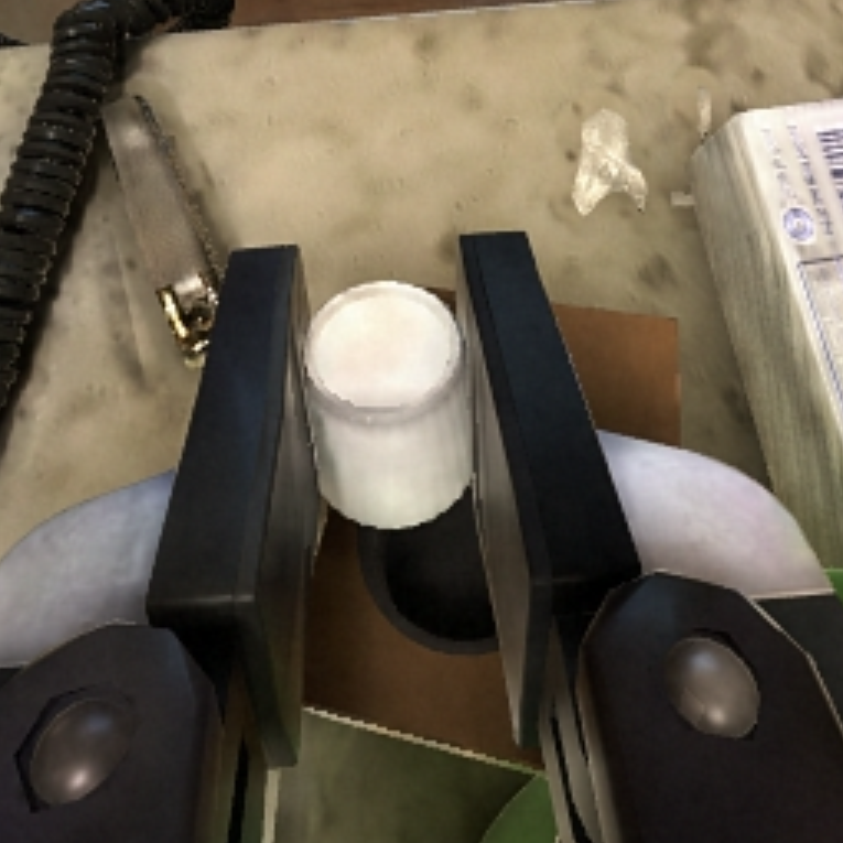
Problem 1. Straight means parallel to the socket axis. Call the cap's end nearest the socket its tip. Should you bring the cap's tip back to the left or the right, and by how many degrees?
The right, 7°

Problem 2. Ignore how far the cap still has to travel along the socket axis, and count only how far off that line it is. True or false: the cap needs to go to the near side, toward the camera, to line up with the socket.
True

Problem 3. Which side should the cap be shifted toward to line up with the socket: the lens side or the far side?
the lens side

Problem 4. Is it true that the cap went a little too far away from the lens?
Yes

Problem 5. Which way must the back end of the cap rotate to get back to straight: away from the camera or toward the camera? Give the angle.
Toward the camera, 5°

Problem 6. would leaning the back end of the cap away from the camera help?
no

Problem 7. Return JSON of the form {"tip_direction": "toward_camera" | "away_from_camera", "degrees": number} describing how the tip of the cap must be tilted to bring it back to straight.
{"tip_direction": "away_from_camera", "degrees": 5}

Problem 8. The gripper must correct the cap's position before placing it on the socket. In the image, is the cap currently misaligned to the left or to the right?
To the left

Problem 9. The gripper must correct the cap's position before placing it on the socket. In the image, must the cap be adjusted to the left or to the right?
To the right
